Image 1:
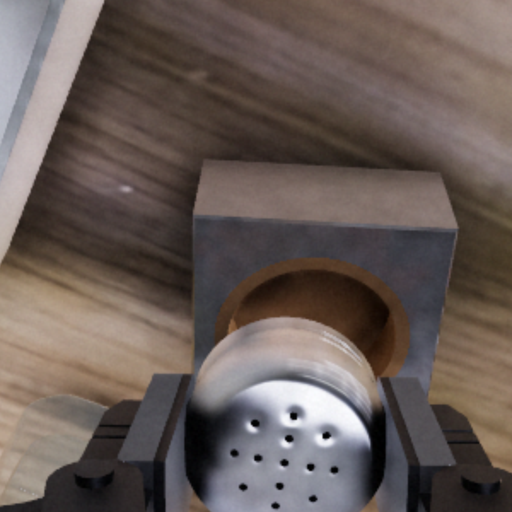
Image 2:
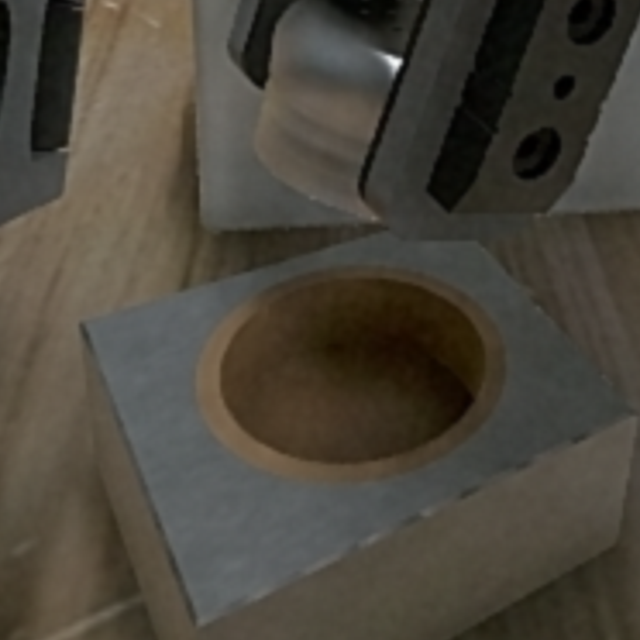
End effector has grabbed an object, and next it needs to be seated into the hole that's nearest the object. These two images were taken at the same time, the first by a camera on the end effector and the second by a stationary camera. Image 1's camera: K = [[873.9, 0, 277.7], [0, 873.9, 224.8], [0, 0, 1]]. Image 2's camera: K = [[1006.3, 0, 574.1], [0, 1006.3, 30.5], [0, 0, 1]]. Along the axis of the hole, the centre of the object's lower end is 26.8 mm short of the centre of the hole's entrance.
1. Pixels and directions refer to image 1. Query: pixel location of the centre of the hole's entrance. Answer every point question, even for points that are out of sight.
(311, 340)
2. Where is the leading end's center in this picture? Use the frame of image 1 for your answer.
(286, 403)
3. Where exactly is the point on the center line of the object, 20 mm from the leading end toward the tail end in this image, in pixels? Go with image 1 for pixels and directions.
(284, 461)
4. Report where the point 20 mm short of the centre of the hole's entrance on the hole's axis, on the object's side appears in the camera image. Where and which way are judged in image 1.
(313, 404)
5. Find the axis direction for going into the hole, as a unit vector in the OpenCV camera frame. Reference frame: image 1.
[0.01, -0.50, 0.87]
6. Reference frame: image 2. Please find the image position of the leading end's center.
(381, 162)
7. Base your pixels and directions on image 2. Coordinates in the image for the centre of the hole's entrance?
(356, 359)
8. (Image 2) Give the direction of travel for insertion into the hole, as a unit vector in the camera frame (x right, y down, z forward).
[-0.10, 0.91, 0.41]
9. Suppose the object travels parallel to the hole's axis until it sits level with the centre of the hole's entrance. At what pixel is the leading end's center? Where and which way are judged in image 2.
(377, 321)
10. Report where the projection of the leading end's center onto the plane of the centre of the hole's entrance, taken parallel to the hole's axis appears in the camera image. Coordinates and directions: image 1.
(286, 316)
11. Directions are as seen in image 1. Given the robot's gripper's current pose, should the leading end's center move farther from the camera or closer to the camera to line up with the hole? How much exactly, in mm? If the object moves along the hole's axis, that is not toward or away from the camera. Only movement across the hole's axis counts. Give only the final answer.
Farther, 6 mm
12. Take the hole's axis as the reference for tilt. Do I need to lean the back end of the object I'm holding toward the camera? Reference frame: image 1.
No.
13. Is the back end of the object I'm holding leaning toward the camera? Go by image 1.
Yes.
